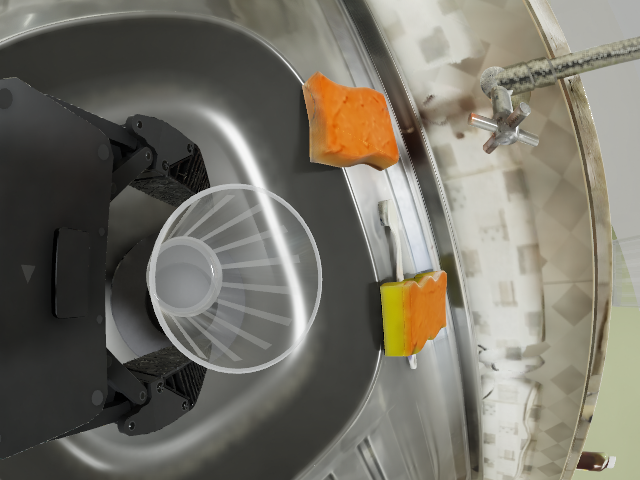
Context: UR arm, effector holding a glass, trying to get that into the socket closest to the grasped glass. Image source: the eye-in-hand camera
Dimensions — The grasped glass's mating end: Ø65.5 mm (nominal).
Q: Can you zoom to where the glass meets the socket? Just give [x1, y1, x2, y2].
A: [70, 150, 310, 390]
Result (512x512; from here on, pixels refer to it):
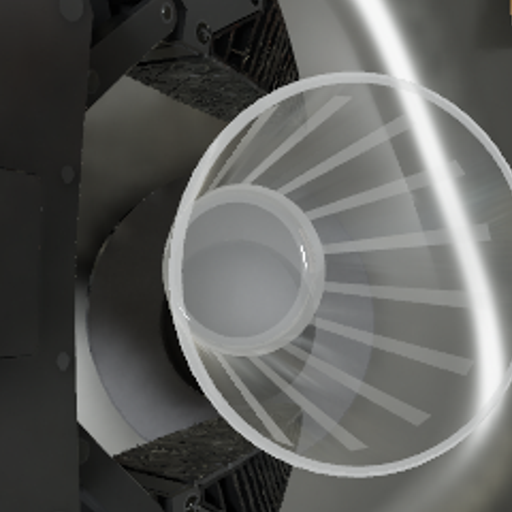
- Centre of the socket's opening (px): (240, 323)
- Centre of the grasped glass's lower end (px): (239, 270)
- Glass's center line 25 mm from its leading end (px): (255, 270)
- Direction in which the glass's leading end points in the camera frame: [-0.63, 0.10, 0.77]
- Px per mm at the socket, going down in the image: 2.5
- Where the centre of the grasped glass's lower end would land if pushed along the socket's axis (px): (237, 270)
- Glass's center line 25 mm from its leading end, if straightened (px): (258, 270)

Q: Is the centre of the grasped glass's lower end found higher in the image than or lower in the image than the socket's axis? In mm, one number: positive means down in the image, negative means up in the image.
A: -20.7

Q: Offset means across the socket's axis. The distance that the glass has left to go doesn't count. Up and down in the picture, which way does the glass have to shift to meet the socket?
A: Down

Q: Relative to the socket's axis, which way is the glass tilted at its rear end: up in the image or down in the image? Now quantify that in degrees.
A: 1° down

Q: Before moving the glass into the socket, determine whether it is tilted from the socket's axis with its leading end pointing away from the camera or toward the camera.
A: Away

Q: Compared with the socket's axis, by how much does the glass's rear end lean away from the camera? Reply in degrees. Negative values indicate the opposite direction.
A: -3
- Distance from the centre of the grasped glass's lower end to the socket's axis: 21.1 mm
